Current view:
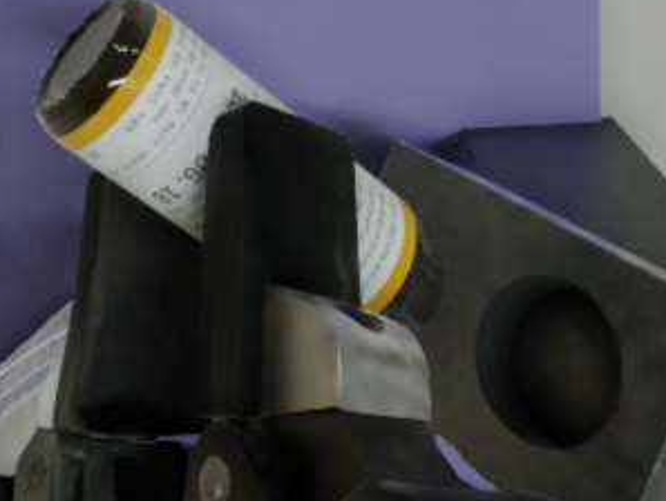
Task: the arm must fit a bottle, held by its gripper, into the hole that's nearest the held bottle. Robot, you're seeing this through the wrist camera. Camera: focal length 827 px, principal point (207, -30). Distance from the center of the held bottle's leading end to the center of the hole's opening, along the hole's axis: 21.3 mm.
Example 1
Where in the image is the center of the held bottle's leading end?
(400, 290)
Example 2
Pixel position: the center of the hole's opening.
(542, 357)
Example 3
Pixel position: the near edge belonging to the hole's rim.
(620, 381)
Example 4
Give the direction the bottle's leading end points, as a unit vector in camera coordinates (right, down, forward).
[0.73, 0.61, 0.32]
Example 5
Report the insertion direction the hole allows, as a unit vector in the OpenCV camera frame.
[0.77, 0.39, 0.50]
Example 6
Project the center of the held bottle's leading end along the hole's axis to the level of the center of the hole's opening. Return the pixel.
(477, 313)
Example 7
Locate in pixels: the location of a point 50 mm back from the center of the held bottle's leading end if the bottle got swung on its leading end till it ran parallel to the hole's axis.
(164, 219)
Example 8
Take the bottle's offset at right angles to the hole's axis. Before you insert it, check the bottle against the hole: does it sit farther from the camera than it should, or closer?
Farther
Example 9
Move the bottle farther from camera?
No
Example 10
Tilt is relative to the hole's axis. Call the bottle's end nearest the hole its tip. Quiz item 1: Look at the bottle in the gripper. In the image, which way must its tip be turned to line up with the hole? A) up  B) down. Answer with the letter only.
A
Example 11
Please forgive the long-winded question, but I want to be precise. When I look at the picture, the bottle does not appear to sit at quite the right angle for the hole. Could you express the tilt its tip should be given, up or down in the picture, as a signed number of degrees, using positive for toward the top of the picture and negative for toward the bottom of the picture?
+15.6°
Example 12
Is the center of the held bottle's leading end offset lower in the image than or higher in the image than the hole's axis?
Higher
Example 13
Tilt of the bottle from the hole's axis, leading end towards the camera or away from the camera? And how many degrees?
Towards, 5.7°
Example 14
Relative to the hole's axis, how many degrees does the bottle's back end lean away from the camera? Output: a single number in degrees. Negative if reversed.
5.7
